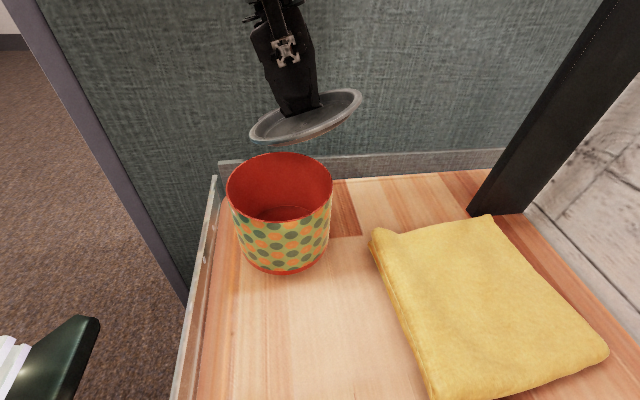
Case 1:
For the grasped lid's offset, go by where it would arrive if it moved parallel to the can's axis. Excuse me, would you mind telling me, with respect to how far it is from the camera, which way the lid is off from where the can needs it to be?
Too far from the camera
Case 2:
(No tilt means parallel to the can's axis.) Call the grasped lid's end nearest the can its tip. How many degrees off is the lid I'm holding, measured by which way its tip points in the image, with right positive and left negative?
19°
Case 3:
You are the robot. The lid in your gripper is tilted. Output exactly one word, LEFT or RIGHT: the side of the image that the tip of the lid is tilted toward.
RIGHT
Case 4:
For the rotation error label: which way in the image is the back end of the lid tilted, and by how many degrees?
Left, 19°
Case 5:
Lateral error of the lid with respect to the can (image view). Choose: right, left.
Right
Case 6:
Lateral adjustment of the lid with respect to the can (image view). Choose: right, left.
Left
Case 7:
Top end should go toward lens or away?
toward
